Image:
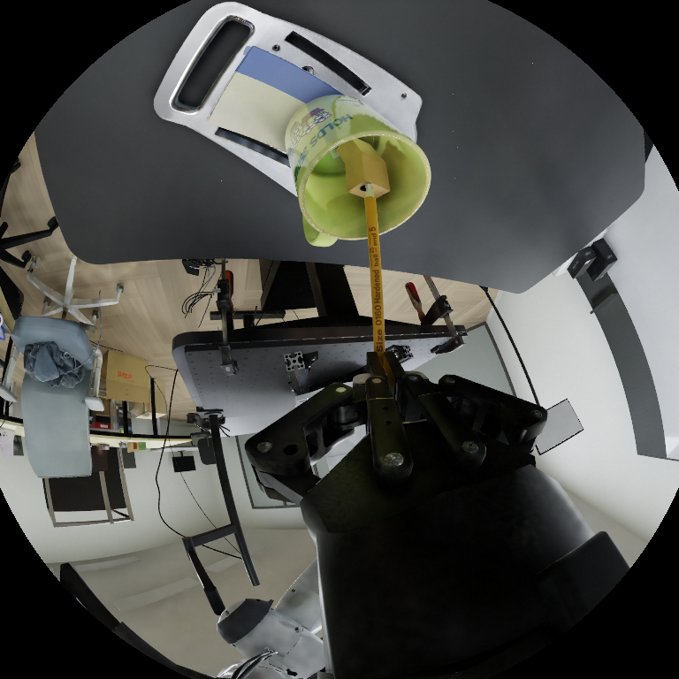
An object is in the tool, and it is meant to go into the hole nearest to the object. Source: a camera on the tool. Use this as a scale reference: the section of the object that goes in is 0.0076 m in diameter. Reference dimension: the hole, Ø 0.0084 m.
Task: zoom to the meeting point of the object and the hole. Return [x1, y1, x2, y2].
[310, 140, 410, 240]
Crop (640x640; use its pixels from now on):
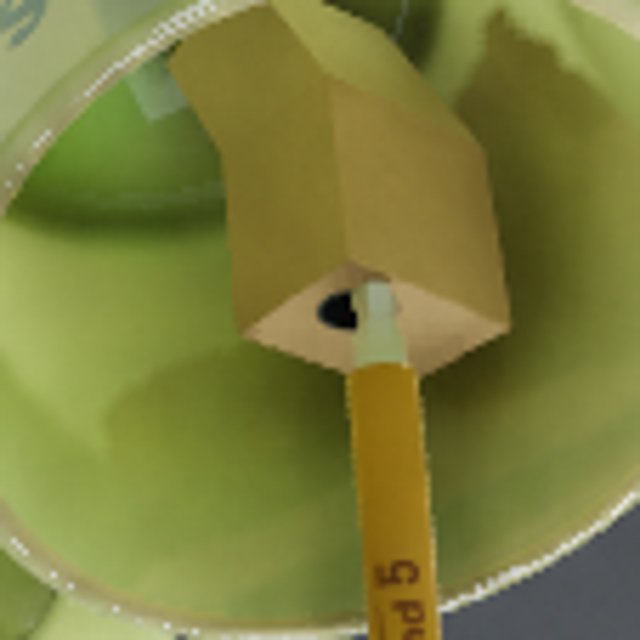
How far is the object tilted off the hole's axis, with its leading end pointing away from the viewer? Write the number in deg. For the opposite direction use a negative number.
-5.7
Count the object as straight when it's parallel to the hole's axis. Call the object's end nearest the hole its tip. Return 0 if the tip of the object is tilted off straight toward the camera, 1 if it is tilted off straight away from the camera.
0
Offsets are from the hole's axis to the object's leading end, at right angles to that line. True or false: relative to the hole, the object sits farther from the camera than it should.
False
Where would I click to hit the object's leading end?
(373, 287)
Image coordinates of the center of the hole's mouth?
(357, 310)
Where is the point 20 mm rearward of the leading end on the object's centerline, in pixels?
(389, 447)
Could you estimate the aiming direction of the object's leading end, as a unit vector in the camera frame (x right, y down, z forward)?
[-0.06, -0.99, -0.12]
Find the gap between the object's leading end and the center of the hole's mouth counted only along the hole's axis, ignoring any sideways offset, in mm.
1.9
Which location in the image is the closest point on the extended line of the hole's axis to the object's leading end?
(358, 324)
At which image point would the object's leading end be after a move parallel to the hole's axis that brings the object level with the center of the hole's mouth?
(371, 273)
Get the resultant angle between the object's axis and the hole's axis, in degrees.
5.7
